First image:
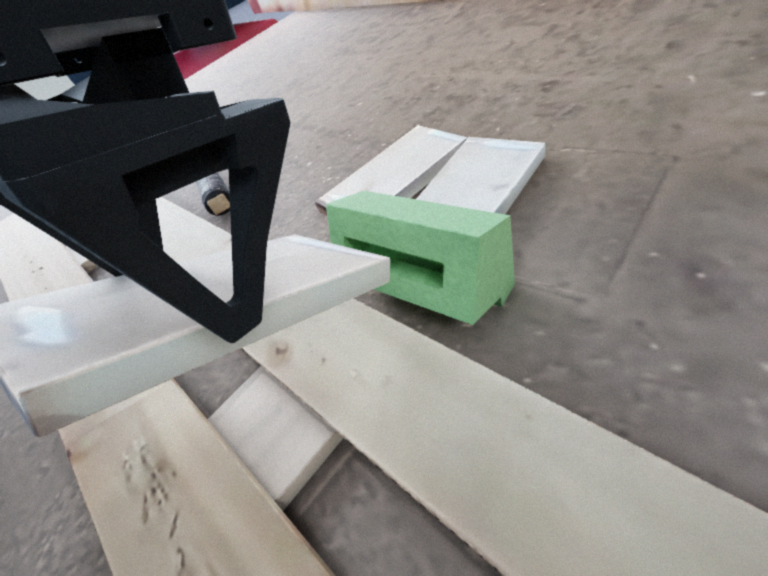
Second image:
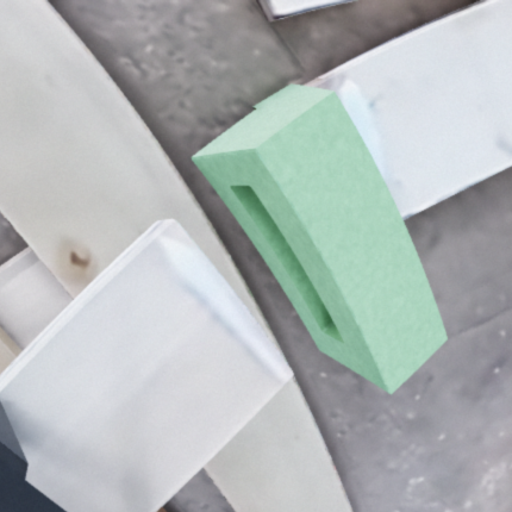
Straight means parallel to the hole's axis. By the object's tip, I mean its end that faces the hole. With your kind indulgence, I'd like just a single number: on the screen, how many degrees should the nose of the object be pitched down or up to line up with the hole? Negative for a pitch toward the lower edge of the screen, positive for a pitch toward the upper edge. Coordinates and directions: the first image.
+6°

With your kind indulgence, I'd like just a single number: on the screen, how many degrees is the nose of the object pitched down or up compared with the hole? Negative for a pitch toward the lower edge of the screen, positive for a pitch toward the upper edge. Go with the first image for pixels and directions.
-6°

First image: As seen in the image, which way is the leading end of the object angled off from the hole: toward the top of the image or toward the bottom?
bottom

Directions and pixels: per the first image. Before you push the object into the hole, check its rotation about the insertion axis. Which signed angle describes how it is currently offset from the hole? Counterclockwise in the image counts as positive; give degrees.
+2°

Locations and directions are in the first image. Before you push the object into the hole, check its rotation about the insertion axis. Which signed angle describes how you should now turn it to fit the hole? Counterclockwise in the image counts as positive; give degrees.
-2°

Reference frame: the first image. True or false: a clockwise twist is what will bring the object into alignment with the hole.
True

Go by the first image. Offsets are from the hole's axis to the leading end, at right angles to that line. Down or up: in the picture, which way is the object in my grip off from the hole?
up

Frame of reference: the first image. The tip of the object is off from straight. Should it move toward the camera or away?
toward

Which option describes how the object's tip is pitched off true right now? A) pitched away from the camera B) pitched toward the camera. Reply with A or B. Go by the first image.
A

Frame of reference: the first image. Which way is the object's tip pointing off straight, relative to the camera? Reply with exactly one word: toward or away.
away

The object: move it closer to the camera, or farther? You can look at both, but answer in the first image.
Closer
